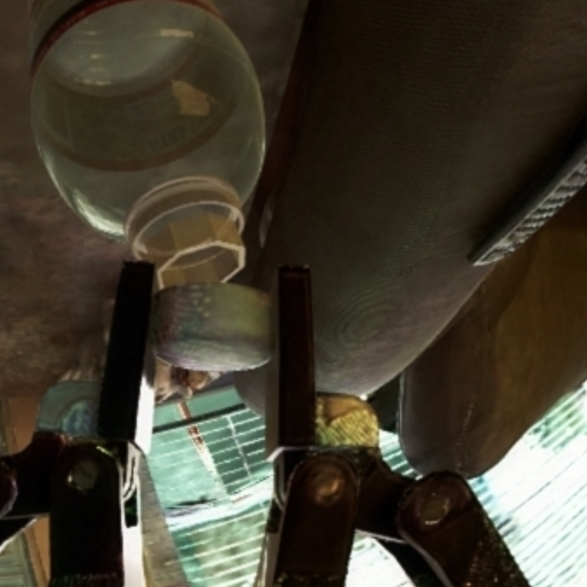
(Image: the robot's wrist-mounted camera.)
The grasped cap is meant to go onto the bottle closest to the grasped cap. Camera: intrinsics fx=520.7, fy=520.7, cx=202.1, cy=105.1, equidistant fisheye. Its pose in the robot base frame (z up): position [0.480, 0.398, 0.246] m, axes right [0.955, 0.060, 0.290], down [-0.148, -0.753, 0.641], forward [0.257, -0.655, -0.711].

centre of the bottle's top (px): [200, 270]
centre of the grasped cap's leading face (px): [213, 307]
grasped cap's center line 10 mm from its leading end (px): [211, 352]
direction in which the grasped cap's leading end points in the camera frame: [0.05, -0.71, 0.70]
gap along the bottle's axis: 9 mm
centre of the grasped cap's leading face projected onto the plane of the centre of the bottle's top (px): [200, 272]

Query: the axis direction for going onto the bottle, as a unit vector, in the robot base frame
[0.00, 0.00, -1.00]

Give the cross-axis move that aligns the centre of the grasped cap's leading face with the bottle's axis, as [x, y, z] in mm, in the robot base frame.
[-0.1, 0.9, 0.0]

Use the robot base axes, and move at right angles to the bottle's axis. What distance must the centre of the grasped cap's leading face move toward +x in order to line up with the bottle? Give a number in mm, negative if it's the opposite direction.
0

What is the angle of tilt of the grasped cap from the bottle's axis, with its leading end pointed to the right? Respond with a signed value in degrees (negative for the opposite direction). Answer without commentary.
20

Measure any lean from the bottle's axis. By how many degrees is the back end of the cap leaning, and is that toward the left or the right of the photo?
20°, toward the left.

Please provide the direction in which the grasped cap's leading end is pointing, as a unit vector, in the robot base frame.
[0.33, 0.08, -0.94]
